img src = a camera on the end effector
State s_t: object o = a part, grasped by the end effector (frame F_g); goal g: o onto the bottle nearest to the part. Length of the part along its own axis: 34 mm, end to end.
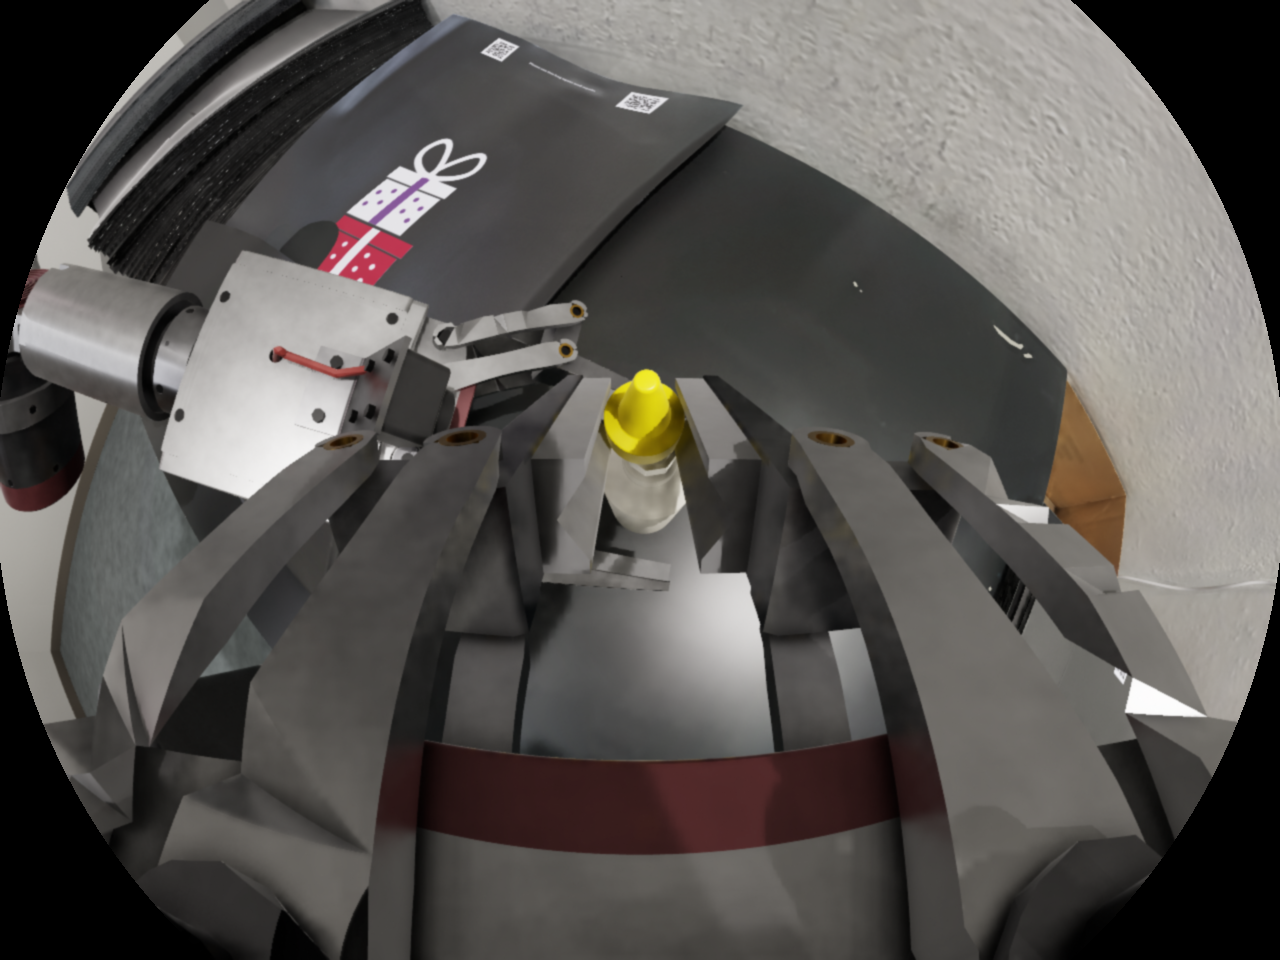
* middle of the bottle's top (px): (652, 444)
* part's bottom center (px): (643, 428)
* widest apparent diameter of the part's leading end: 74 px
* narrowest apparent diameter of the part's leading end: 71 px
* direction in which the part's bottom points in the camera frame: [-0.01, 0.17, 0.99]
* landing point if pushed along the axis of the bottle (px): (642, 437)
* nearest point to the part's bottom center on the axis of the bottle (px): (653, 436)
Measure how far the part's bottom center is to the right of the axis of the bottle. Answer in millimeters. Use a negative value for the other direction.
-3
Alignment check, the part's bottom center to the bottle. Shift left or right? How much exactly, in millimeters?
3 mm right
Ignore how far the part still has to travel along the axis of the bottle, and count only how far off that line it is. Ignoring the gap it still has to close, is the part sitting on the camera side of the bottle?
No
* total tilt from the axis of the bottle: 0.3°
